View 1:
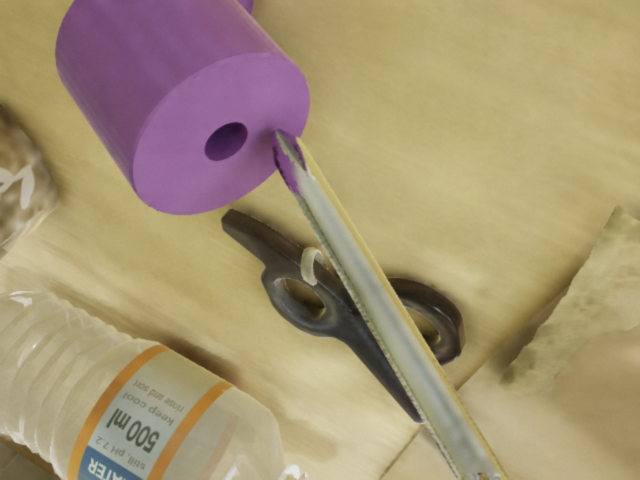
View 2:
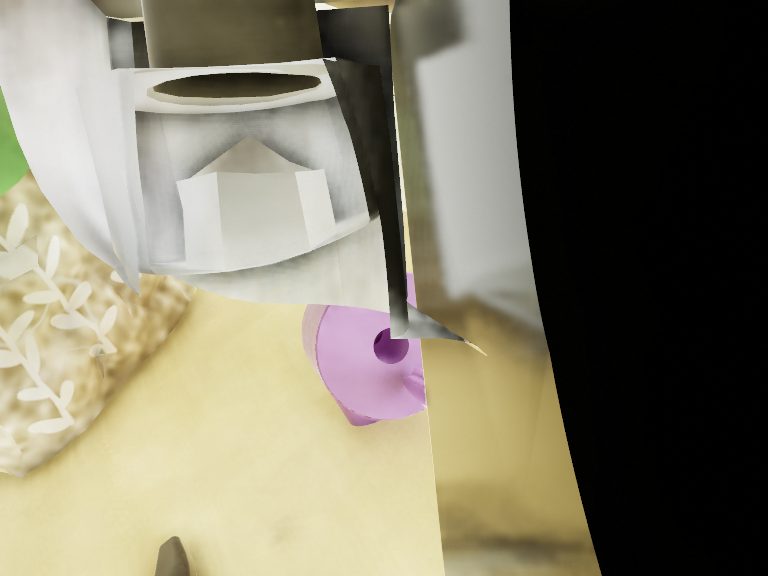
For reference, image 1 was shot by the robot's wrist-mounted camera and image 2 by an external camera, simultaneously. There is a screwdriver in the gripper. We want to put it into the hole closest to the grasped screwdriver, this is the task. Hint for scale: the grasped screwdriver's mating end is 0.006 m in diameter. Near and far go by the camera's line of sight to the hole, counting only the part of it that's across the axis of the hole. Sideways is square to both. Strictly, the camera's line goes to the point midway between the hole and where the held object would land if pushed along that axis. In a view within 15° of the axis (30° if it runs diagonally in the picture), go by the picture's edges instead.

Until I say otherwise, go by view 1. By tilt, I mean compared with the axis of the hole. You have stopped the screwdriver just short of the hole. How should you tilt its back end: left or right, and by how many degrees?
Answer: Right, 8°

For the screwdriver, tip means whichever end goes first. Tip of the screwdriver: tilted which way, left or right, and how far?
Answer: 8° to the right

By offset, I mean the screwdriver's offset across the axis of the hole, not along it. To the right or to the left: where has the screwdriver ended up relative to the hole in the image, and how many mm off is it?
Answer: To the right, 8 mm

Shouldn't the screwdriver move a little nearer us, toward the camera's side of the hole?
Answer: Yes

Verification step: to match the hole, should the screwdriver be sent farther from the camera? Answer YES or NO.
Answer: NO

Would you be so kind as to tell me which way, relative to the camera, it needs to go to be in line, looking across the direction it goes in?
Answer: Toward the camera
